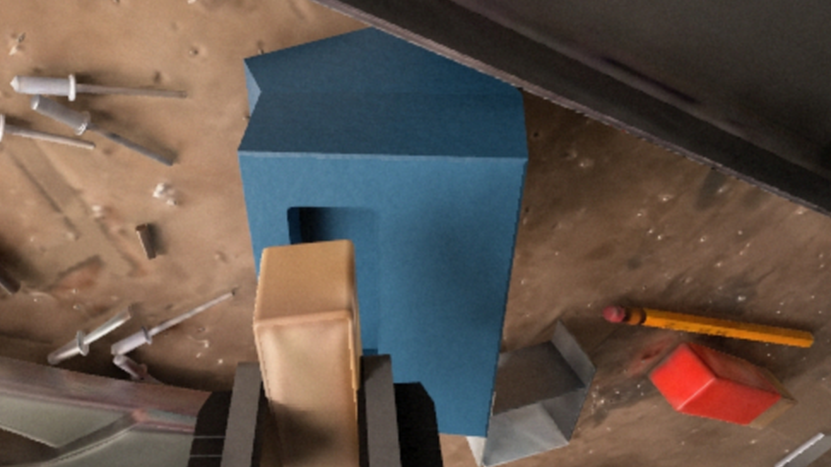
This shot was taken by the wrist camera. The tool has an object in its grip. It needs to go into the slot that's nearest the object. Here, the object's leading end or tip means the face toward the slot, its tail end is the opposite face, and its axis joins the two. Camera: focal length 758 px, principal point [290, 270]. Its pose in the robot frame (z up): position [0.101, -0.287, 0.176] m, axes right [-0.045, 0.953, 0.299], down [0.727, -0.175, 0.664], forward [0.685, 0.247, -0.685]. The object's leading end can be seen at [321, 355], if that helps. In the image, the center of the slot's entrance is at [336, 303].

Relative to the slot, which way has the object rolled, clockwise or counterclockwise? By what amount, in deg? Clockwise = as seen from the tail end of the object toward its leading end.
Counterclockwise, 2 deg
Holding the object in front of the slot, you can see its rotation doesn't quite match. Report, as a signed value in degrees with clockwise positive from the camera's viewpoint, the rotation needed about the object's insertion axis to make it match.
+2 degrees
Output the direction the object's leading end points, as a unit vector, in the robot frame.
[0.08, 0.35, -0.93]
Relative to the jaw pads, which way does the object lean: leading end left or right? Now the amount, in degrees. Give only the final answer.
0 deg
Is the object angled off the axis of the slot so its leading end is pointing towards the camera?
No
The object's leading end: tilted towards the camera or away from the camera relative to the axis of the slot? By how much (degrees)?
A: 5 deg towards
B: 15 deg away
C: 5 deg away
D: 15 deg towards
C
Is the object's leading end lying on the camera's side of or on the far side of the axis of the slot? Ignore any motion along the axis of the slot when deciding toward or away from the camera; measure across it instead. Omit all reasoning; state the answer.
Camera's side
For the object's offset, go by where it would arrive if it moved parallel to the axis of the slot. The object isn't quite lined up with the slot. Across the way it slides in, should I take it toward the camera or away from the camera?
away
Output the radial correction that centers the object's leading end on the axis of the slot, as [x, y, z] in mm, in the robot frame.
[18.9, 0.3, 0.1]
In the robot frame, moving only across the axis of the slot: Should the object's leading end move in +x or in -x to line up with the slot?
+x
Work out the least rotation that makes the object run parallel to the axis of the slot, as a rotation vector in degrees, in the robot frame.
[7, 4, 2]
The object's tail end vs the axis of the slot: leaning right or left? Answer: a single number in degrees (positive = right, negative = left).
6
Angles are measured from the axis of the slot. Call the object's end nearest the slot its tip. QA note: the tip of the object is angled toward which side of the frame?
Left
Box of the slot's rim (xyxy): [285, 204, 378, 385]
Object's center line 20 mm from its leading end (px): [319, 431]
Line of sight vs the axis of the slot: 46 deg
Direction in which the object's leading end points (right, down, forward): [0.05, -0.62, 0.78]
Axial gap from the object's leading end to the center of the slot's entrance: 33.8 mm
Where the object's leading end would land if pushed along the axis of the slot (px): [342, 248]
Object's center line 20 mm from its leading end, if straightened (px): [306, 435]
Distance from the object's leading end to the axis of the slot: 18.9 mm
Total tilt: 8 deg
